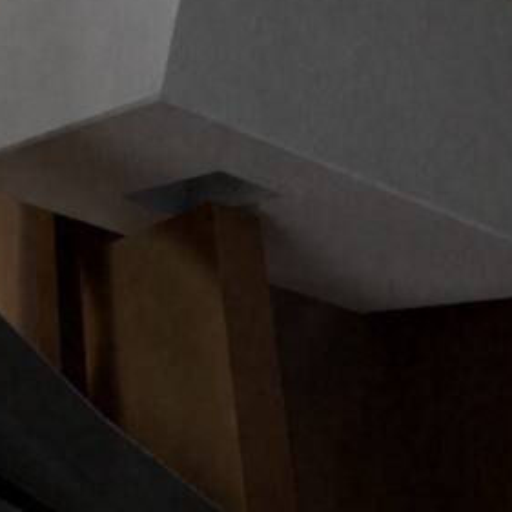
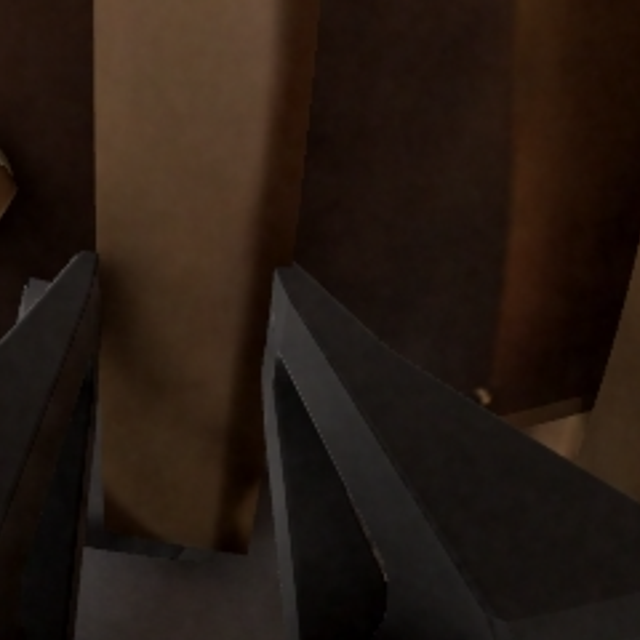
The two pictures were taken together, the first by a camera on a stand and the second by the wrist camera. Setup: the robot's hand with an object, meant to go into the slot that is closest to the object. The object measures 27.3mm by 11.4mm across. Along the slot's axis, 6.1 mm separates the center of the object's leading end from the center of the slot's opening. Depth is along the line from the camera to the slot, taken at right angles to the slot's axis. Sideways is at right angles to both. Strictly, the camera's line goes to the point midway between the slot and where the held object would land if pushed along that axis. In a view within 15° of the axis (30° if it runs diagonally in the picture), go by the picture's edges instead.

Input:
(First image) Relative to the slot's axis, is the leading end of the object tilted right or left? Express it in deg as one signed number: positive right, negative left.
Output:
-15.7
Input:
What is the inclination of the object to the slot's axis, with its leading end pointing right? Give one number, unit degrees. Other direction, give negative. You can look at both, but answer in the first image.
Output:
-15.7
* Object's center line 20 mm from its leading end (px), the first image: (180, 362)
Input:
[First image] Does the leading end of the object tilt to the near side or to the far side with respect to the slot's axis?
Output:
Far side
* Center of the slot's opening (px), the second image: (145, 528)
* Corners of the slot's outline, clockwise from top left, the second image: (76, 491), (212, 511), (214, 563), (72, 545)
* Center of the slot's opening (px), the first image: (198, 196)
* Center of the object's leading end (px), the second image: (180, 521)
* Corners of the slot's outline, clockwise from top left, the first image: (117, 196), (220, 170), (286, 195), (180, 218)
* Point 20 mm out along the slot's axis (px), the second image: (174, 480)
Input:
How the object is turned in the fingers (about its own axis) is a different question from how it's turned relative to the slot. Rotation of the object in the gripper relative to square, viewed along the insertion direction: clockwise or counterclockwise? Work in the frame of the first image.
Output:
Clockwise
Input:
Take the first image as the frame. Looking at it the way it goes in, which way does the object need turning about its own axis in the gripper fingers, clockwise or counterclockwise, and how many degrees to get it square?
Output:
12.4° counterclockwise
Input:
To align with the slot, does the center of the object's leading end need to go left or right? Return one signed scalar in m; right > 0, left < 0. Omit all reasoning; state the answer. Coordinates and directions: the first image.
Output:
+0.0035
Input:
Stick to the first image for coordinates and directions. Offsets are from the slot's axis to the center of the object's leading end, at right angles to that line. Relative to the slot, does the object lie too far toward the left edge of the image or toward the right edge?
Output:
It lies too far toward the left edge.
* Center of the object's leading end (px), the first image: (167, 236)
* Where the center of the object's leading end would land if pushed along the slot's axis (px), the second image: (171, 535)
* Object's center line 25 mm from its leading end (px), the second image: (187, 434)
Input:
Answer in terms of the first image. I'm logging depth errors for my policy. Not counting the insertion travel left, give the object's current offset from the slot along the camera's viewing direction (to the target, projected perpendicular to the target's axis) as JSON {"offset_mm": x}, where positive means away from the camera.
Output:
{"offset_mm": 4.3}
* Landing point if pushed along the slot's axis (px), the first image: (175, 199)
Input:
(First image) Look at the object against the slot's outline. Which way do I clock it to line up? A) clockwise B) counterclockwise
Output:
B
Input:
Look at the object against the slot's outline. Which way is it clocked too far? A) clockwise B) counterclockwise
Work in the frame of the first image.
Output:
A
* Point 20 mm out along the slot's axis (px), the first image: (174, 324)
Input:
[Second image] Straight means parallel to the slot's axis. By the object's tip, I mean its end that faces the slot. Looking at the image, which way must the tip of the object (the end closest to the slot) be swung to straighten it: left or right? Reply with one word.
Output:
left
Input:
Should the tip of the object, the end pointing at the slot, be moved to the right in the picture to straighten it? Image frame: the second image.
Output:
No
